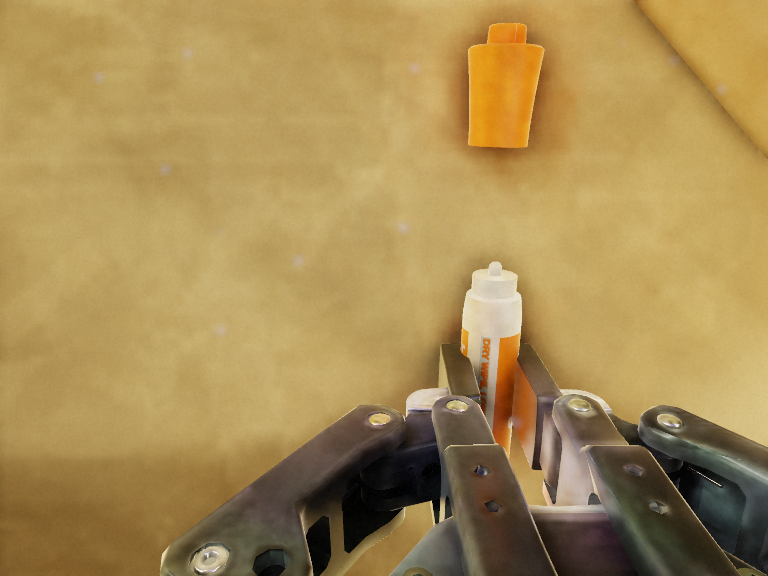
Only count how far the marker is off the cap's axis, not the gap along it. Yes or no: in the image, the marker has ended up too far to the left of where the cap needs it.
No
